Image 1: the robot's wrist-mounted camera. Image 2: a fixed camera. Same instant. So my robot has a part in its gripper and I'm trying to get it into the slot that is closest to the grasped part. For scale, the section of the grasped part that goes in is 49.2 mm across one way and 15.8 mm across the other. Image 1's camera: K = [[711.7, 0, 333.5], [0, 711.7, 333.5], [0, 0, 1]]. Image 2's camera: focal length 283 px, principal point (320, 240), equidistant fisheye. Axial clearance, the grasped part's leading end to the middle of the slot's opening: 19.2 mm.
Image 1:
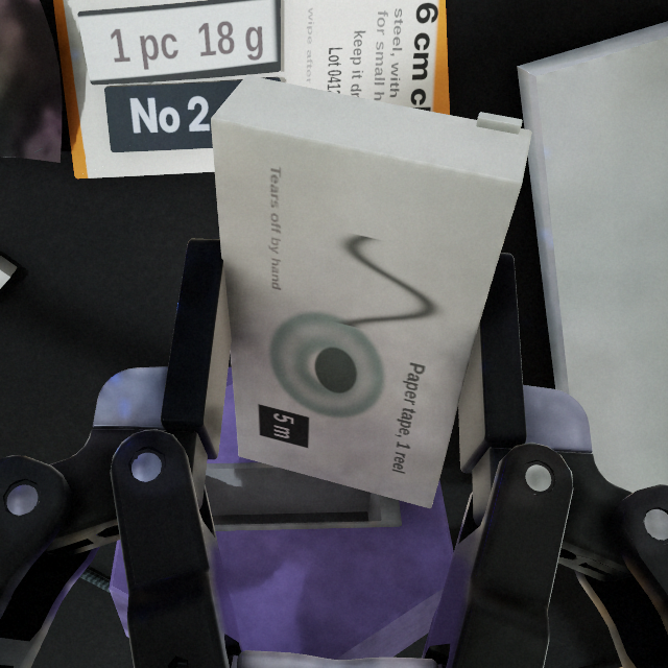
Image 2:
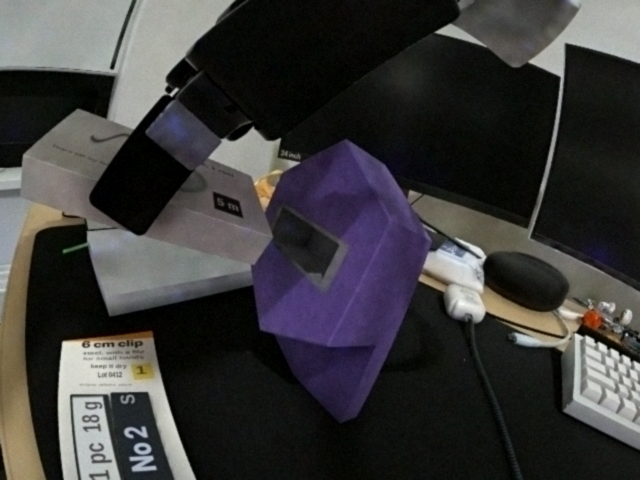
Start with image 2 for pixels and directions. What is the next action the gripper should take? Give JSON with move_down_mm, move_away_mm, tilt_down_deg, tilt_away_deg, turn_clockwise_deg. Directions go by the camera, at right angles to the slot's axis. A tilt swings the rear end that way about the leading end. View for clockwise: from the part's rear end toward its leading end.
{"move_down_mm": 4.3, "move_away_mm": -13.1, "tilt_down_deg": 1, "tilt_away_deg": 1, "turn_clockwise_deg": -19}
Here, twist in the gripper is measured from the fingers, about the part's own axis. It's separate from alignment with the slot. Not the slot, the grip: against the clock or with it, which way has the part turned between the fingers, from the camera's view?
with
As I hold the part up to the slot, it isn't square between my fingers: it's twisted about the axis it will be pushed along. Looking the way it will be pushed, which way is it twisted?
Clockwise
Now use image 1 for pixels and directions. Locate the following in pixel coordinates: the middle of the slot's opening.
(286, 494)
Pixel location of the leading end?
(341, 457)
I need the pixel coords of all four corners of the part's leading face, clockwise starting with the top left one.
(259, 409), (442, 456), (431, 510), (238, 457)
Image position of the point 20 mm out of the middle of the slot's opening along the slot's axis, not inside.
(286, 451)
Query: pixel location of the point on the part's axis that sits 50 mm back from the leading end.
(355, 316)
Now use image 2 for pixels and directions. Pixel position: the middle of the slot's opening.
(298, 240)
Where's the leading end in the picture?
(252, 215)
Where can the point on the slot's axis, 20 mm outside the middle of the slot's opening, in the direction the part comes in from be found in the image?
(260, 228)
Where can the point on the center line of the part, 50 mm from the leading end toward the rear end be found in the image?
(145, 178)
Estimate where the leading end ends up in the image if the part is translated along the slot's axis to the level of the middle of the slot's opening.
(286, 226)
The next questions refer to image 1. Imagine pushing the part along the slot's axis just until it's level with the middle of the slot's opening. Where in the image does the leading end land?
(336, 498)
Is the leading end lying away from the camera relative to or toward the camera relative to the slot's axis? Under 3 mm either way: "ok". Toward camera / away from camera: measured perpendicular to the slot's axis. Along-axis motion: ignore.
ok
